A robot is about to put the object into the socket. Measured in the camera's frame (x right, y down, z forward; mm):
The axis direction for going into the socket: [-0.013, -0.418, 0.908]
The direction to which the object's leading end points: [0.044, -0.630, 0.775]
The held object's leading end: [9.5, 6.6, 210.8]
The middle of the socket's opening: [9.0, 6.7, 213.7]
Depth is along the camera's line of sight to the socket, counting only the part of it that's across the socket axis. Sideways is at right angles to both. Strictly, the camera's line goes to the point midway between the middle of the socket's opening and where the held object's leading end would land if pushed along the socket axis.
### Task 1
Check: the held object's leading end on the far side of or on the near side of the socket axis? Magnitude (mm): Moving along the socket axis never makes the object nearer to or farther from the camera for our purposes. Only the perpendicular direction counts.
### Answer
near side, 1 mm
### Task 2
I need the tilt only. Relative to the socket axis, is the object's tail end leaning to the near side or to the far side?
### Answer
far side
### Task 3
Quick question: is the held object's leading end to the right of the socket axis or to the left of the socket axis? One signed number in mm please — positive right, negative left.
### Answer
1
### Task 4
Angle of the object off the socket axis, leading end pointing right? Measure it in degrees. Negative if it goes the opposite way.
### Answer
5
